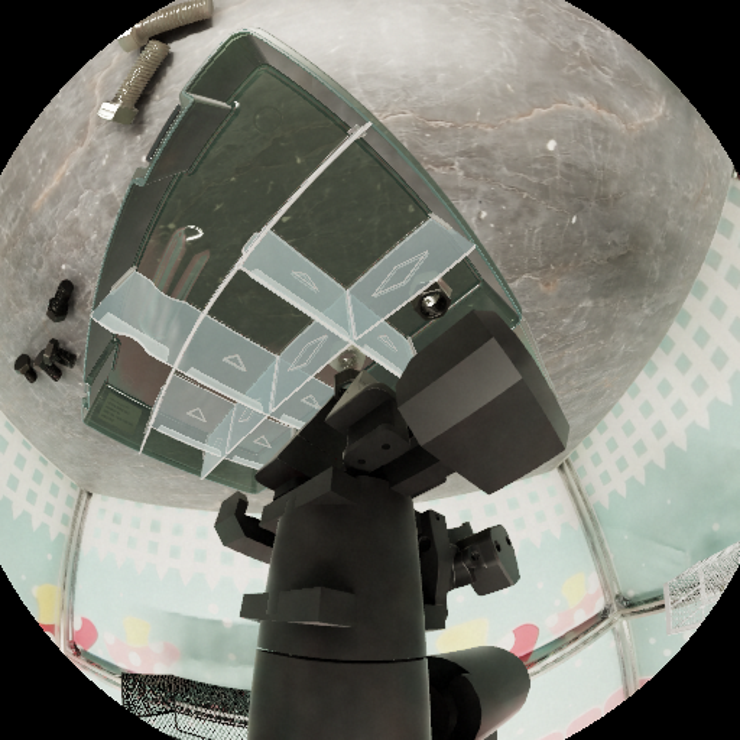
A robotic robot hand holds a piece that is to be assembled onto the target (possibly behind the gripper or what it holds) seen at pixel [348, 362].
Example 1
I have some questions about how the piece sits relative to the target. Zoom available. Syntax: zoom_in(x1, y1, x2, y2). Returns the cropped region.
zoom_in(280, 270, 430, 420)
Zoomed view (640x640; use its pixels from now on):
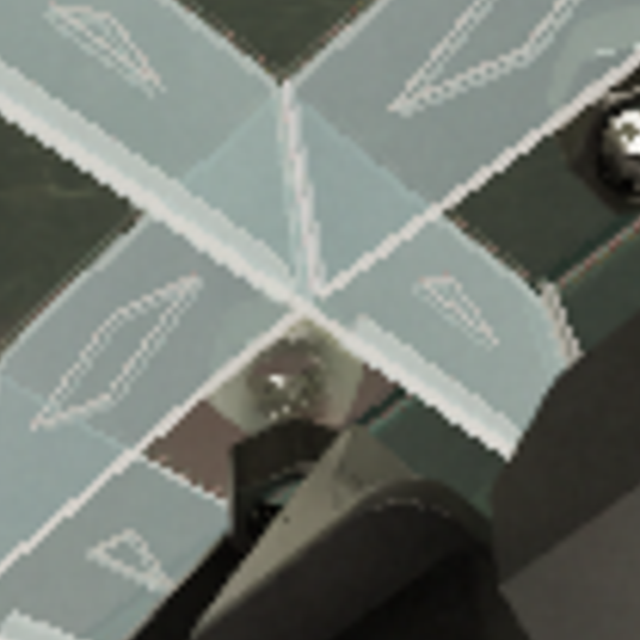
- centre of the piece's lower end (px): (293, 469)
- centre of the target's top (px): (287, 391)
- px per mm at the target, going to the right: 6.1
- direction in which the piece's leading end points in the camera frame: [-0.14, -0.66, 0.74]
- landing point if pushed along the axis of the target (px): (286, 400)
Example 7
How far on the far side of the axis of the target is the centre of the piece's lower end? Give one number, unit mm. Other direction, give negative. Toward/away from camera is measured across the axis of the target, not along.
2
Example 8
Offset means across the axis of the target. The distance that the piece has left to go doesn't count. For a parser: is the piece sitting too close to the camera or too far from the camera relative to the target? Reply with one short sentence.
It is too far from the camera.
